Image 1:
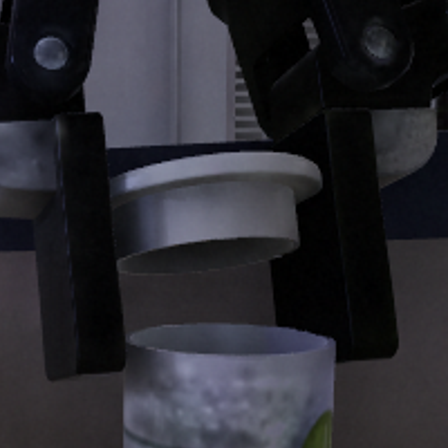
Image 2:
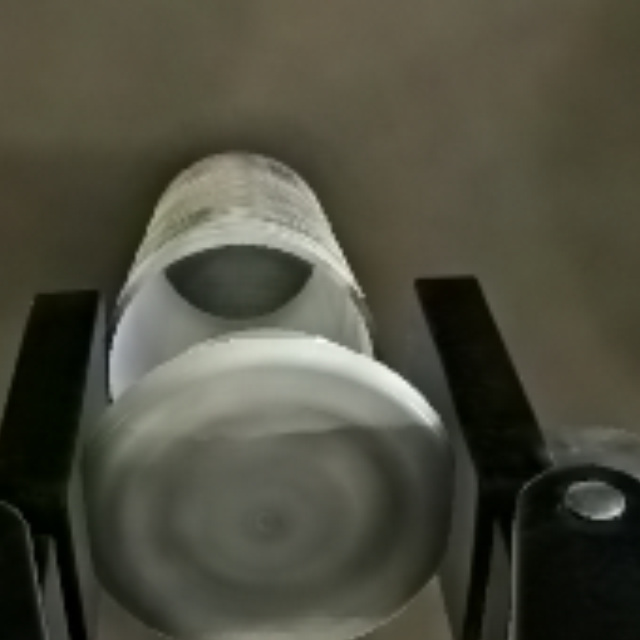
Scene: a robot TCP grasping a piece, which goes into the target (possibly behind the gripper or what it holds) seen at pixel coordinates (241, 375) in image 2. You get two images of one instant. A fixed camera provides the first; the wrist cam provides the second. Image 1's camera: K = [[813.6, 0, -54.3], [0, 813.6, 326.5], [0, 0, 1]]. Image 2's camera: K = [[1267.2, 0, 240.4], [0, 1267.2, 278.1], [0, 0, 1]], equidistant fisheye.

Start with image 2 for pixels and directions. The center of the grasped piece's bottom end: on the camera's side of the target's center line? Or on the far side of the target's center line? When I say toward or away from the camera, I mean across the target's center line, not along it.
Far side
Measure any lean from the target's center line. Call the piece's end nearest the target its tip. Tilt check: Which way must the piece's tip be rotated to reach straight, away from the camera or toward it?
The tip must be rotated 15° away from the camera.
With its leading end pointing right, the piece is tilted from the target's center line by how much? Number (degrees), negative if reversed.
0
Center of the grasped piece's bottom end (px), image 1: (202, 257)
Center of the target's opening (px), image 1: (225, 338)
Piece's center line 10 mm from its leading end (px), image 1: (195, 193)
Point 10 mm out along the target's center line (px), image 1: (226, 271)
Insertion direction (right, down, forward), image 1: [0.03, 0.99, 0.15]
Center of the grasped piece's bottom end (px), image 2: (263, 452)
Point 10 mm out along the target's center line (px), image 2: (242, 404)
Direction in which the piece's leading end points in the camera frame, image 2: [-0.03, -0.46, 0.89]
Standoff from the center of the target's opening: 12 mm
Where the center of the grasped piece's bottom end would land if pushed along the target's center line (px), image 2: (260, 414)
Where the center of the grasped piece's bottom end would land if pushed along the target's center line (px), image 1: (201, 334)
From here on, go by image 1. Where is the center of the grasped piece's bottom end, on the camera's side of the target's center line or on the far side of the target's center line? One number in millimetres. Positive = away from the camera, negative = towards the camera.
3
